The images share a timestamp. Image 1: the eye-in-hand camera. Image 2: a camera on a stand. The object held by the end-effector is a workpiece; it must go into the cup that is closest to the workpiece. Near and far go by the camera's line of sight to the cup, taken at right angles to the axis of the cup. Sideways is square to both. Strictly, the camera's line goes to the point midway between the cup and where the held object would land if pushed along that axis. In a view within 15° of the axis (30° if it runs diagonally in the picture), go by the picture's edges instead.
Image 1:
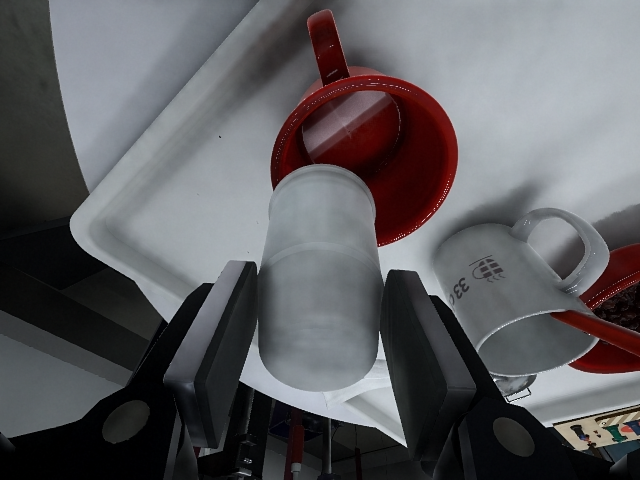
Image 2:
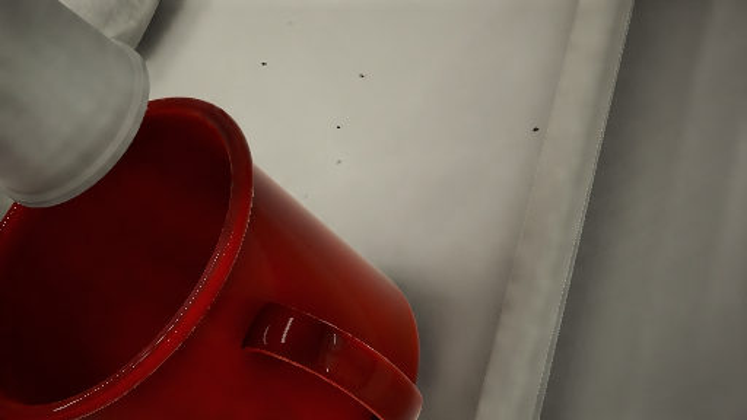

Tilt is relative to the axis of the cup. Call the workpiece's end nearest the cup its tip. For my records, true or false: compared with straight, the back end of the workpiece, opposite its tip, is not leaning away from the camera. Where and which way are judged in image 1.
True

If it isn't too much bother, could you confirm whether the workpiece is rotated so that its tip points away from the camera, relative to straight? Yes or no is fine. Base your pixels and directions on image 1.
Yes
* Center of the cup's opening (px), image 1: (363, 181)
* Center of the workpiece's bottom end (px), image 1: (321, 214)
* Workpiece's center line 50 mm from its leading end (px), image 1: (319, 299)
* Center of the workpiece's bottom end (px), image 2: (74, 125)
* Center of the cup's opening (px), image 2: (96, 253)
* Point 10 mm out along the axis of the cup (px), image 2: (68, 232)
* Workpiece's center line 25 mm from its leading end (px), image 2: (5, 68)
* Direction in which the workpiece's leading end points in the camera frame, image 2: [0.56, 0.51, 0.65]
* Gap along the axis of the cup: 26 mm
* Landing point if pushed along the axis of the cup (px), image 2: (146, 184)
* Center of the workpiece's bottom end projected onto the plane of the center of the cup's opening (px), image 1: (322, 187)
